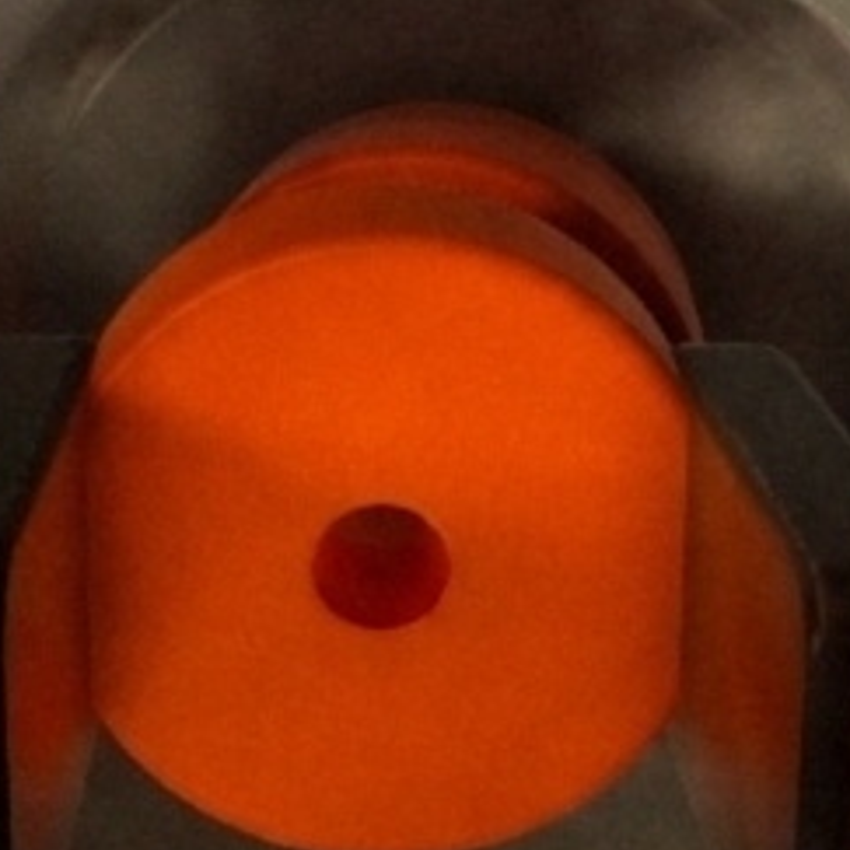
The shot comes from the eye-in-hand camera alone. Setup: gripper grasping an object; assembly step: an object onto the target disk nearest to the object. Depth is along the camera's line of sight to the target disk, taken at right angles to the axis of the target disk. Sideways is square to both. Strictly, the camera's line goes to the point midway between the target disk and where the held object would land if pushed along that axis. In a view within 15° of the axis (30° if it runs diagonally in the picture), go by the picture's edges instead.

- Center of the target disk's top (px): (417, 429)
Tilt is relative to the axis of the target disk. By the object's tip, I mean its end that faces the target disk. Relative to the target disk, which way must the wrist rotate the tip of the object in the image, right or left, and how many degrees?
Right, 11 degrees
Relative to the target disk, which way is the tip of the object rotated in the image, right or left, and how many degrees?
Left, 11 degrees
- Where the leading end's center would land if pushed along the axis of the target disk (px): (414, 404)
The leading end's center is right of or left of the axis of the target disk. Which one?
Left
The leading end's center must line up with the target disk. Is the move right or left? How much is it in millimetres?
Right, 0.8 mm
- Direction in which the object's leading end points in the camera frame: [0.02, -0.22, 0.97]
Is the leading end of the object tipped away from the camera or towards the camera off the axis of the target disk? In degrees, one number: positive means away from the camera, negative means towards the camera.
-1
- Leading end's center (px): (381, 481)
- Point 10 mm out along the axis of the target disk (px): (394, 483)
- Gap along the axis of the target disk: 14.1 mm
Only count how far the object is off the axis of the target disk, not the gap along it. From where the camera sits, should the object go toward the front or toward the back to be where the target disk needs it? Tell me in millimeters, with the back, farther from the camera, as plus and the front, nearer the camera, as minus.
+1.5 mm
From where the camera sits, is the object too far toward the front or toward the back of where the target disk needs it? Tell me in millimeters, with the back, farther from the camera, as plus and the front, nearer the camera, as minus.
-1.5 mm
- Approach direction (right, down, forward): [0.19, -0.14, 0.97]
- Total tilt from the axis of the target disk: 11 degrees
